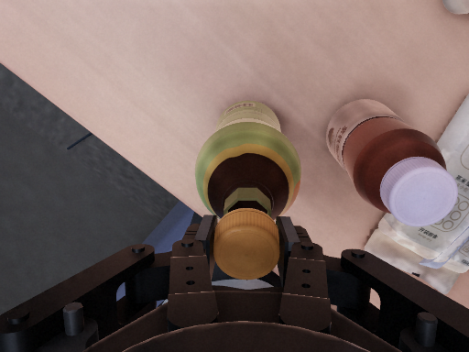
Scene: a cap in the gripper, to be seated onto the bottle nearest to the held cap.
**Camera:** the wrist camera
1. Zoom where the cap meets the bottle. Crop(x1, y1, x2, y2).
crop(190, 180, 310, 300)
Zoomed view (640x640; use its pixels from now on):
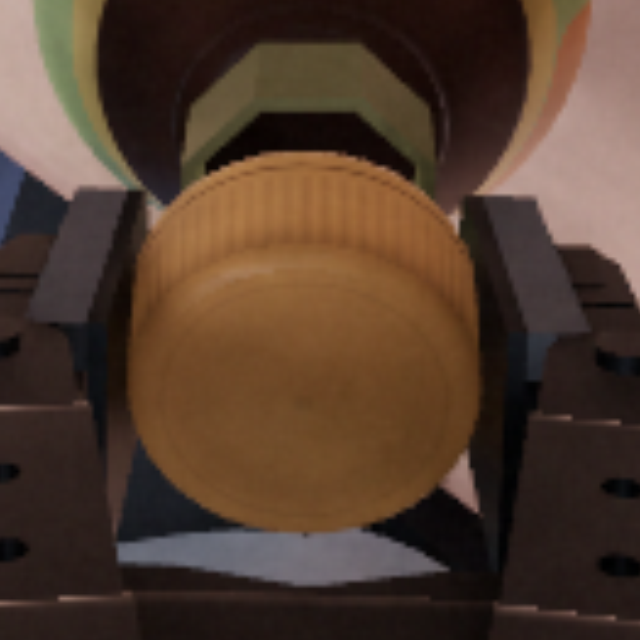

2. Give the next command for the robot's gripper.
Swing the cap's back end 3 degrees toward the viewer, pivoting on its leading end. Shift the cap 3.1 mm toward the viewer. Then push it straight on.
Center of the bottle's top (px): (309, 213)
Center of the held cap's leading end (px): (304, 293)
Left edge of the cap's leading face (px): (133, 289)
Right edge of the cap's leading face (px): (475, 296)
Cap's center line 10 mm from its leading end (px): (303, 358)
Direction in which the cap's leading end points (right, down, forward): [0.04, -0.43, 0.90]
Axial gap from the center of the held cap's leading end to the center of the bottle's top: 9.6 mm
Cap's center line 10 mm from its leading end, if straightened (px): (302, 353)
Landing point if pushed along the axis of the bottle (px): (305, 241)
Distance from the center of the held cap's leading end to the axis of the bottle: 3.1 mm
